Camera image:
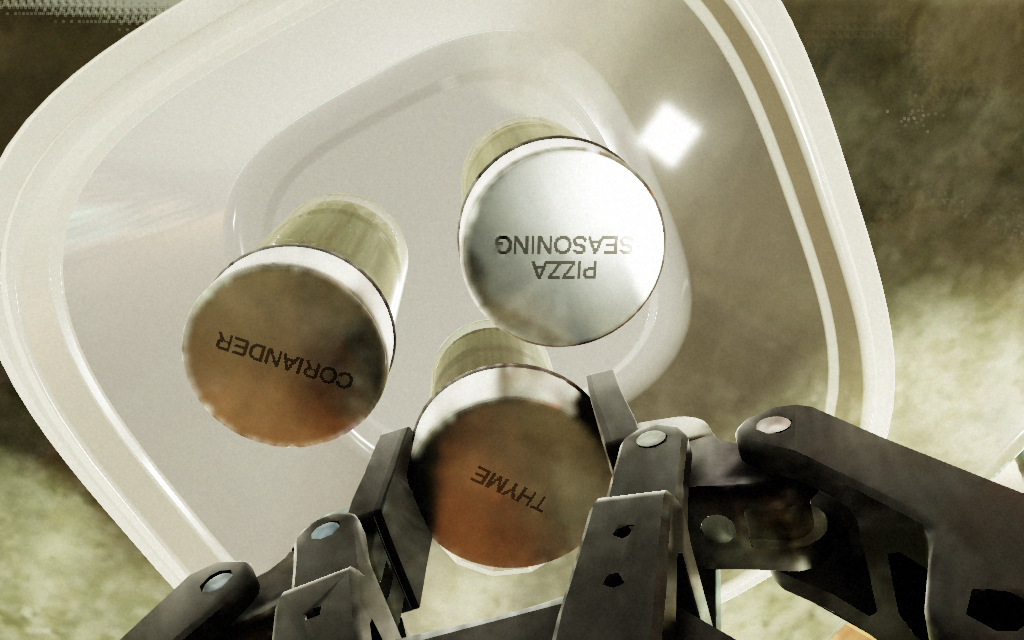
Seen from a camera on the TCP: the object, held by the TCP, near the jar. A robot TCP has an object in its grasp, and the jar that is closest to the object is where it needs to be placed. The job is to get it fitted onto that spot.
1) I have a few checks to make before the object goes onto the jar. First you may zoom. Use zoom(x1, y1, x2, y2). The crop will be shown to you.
zoom(330, 160, 790, 620)
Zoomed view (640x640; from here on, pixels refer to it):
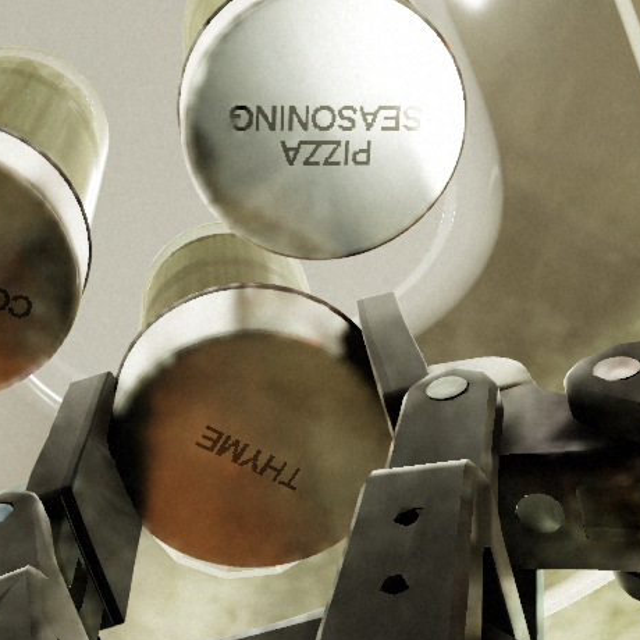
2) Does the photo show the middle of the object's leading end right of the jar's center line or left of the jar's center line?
Right
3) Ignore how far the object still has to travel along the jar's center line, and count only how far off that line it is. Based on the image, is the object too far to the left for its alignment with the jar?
No
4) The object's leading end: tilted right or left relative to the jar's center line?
Right
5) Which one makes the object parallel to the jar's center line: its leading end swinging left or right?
Left
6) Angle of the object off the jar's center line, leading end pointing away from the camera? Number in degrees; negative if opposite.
-2
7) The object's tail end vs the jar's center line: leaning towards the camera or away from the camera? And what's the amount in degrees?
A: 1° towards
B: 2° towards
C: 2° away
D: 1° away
C
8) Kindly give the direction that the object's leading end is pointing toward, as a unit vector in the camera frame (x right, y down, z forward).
[-0.01, -0.39, 0.92]
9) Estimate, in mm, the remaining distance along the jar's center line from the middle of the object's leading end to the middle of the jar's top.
5 mm
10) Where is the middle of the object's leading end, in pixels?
[250, 404]
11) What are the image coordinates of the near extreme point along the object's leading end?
[236, 281]
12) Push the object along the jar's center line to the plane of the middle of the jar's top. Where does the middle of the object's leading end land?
[248, 387]
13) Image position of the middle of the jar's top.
[244, 492]
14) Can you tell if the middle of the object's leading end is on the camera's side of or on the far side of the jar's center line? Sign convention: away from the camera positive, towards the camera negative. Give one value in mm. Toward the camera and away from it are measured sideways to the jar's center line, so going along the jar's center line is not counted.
-21
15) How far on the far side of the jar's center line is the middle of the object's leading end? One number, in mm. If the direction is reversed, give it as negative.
-21
